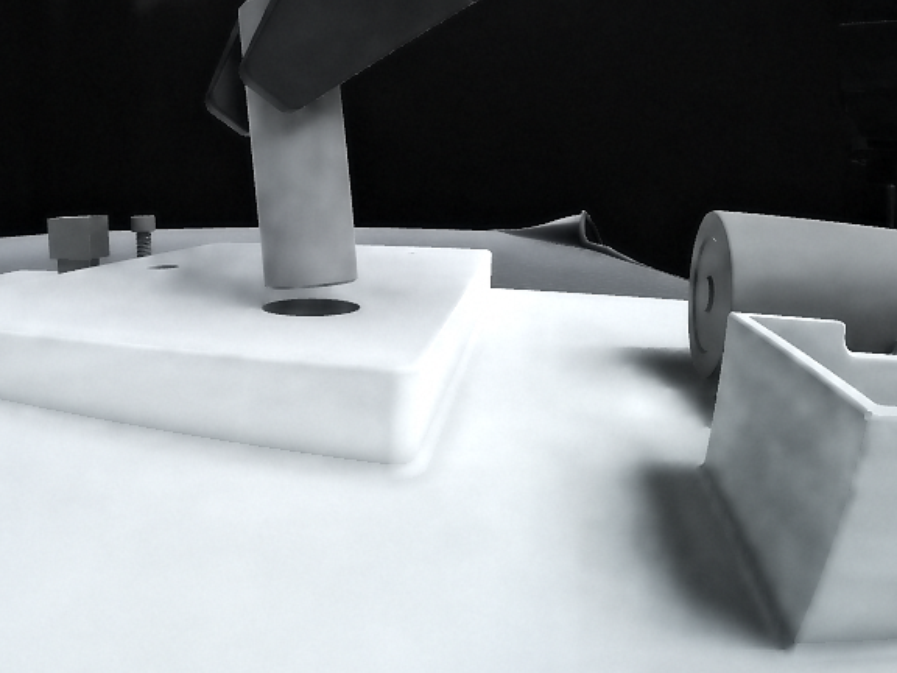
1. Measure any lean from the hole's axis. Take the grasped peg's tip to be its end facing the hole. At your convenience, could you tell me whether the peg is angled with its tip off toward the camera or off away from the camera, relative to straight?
Toward
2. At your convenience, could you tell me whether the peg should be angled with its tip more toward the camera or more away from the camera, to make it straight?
Away
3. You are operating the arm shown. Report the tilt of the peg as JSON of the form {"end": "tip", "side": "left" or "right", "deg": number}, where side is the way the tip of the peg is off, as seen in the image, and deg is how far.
{"end": "tip", "side": "right", "deg": 4}
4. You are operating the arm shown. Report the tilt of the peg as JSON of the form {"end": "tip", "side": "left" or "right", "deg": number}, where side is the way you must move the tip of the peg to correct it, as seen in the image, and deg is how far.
{"end": "tip", "side": "left", "deg": 4}
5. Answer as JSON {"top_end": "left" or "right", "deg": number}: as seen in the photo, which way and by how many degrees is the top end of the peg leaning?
{"top_end": "left", "deg": 4}
